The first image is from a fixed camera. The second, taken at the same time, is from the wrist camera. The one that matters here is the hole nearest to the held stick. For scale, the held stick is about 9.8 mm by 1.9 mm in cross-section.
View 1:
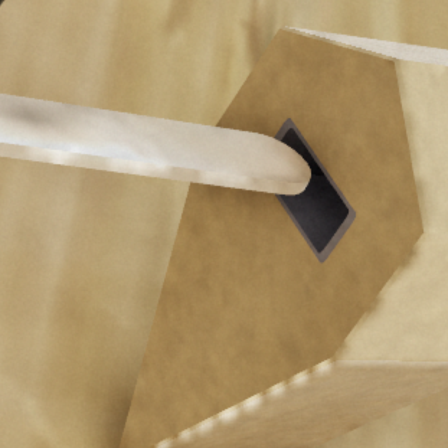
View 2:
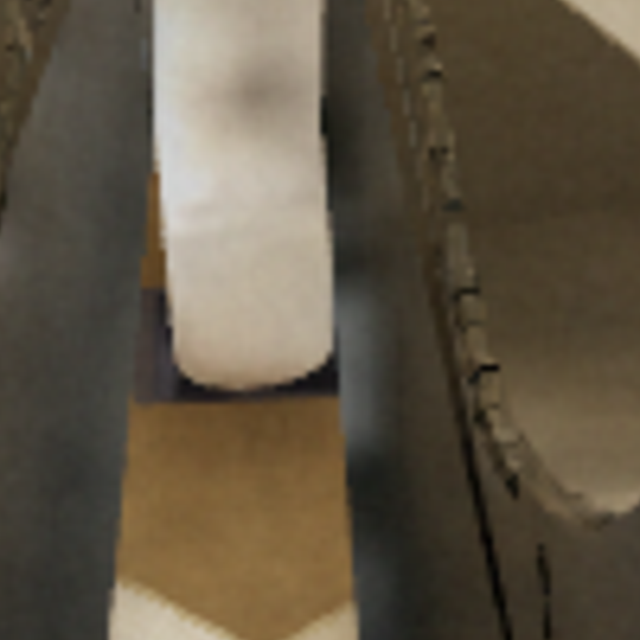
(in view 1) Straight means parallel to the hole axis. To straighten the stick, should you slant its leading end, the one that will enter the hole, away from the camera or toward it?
away
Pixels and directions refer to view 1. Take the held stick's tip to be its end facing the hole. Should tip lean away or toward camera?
away
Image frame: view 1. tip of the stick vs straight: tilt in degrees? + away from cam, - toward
-5°
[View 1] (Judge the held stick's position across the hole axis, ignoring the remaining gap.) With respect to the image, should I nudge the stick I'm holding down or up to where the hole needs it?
down
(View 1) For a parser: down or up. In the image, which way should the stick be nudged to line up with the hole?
down
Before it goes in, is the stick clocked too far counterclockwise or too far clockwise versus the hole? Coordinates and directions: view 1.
counterclockwise
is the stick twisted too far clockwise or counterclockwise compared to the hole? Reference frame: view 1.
counterclockwise
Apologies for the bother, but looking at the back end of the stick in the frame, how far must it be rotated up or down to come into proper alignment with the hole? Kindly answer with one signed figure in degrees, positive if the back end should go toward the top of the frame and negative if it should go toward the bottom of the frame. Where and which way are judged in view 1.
-3°
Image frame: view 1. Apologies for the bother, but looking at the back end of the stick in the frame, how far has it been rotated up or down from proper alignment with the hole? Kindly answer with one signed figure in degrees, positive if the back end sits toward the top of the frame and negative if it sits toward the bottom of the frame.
+3°
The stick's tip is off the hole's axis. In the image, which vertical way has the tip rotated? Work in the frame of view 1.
Down
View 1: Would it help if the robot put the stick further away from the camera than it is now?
Yes
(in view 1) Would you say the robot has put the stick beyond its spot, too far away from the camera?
No
